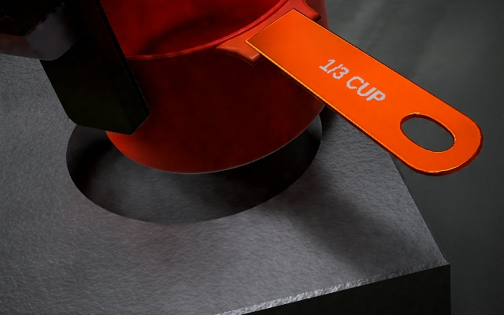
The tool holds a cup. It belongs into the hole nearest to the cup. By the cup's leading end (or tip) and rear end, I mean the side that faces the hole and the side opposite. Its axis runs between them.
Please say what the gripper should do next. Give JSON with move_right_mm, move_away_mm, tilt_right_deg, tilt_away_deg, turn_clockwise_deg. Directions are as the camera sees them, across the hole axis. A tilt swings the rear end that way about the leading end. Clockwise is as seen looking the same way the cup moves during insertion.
{"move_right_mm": -8.2, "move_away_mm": -11.3, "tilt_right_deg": 7, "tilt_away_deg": 4, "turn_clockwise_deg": 0}
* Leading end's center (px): (219, 93)
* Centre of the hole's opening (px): (193, 138)
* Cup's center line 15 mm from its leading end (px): (205, 48)
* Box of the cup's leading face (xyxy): [106, 19, 335, 177]
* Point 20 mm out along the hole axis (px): (182, 72)
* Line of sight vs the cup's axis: 51°
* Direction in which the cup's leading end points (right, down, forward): [0.22, 0.71, 0.67]
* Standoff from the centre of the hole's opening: 4.2 mm
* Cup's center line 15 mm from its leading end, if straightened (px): (212, 44)
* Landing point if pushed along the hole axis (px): (221, 106)
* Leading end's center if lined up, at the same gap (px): (191, 124)
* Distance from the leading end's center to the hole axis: 14.0 mm
